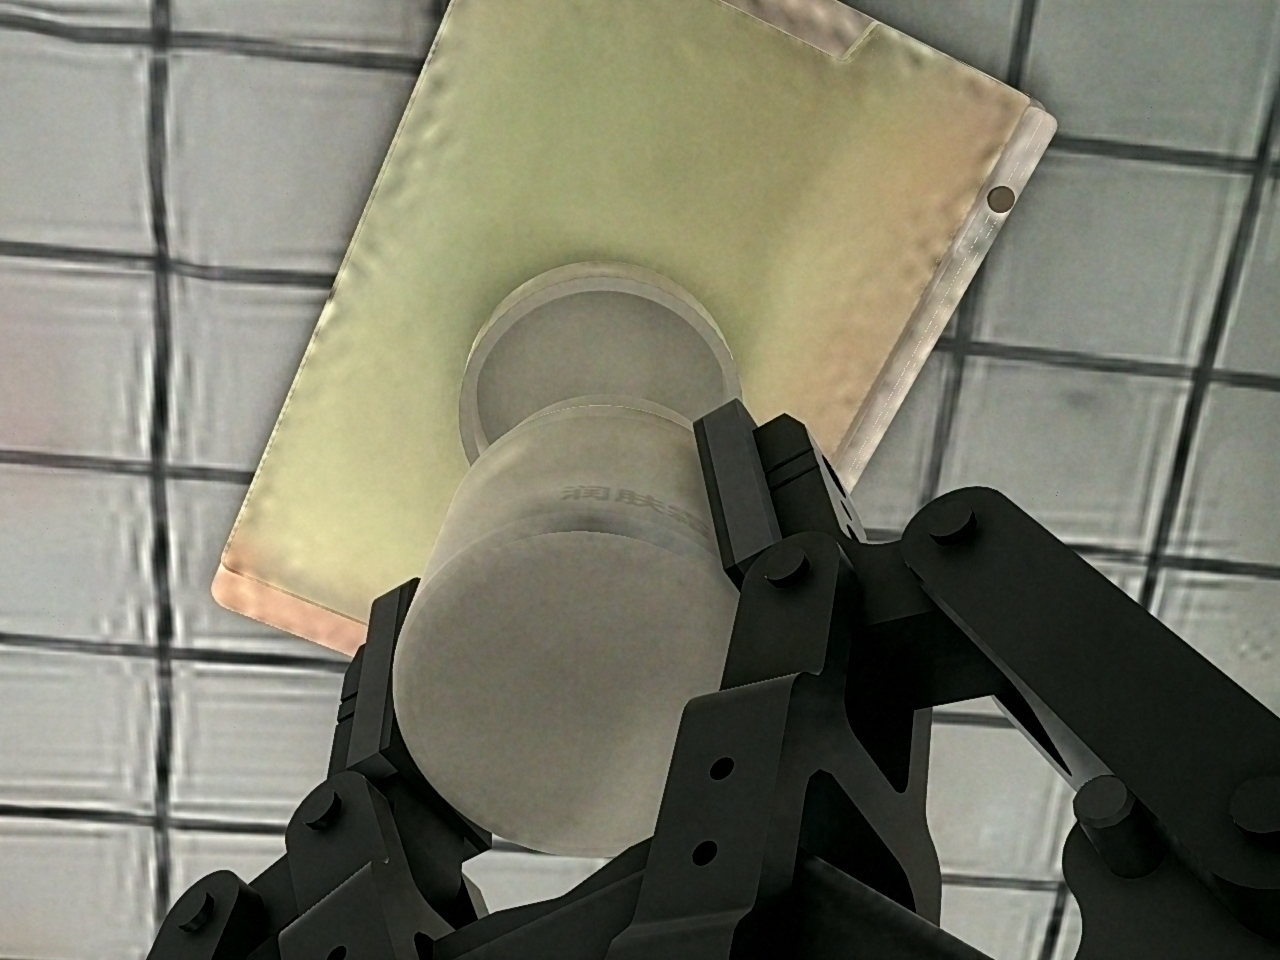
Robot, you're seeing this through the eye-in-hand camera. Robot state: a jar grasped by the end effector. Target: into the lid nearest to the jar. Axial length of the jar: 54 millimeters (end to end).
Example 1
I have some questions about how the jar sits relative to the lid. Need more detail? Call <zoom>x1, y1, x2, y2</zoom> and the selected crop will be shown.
<zoom>180, 80, 940, 840</zoom>
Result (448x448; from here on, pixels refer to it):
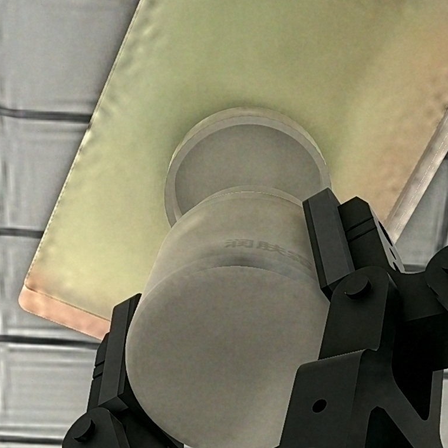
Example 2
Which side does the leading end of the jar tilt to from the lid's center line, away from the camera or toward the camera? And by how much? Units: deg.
Toward, 2°
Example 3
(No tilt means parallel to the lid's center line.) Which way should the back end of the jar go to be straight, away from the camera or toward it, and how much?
Toward the camera, 2 degrees.
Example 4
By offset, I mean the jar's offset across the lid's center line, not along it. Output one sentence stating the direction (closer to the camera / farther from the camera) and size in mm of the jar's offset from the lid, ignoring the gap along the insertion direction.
The jar is 11.5 mm farther from the camera.
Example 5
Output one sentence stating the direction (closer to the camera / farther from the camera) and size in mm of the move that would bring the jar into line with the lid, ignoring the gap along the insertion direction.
Move it 11.5 mm closer to the camera.
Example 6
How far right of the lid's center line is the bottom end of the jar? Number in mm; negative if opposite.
0.2
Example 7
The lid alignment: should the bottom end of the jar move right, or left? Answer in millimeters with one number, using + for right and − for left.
-0.2
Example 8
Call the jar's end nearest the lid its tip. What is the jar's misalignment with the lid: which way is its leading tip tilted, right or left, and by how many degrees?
Right, 4 degrees
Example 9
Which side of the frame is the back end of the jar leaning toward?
Left
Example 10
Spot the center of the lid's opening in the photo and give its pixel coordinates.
[248, 198]
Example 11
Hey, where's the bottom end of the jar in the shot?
[252, 259]
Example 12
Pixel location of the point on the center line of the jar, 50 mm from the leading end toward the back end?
[239, 359]
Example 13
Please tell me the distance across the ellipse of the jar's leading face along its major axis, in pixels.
158 px
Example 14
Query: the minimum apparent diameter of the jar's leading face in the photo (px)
143 px
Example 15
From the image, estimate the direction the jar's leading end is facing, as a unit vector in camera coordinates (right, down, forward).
[0.03, -0.39, 0.92]
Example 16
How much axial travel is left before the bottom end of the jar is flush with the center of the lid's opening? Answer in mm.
16.6 mm
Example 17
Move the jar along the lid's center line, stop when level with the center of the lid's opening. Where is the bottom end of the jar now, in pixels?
[251, 237]
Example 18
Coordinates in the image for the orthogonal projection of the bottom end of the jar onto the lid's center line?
[249, 218]
